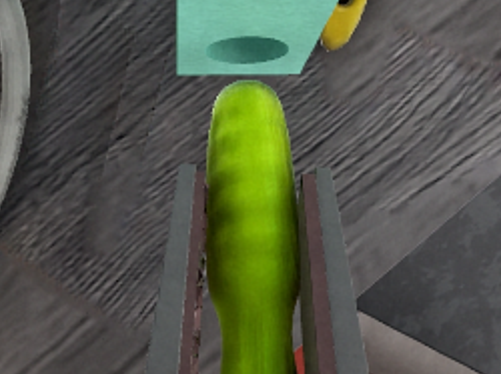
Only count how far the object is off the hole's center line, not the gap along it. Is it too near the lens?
Yes
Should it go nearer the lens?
No
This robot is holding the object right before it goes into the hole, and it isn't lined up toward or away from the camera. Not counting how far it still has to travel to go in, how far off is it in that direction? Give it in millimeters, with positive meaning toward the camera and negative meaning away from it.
+3.0 mm
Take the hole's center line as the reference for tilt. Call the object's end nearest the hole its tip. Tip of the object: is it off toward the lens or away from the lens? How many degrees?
Away from the lens, 14.8°
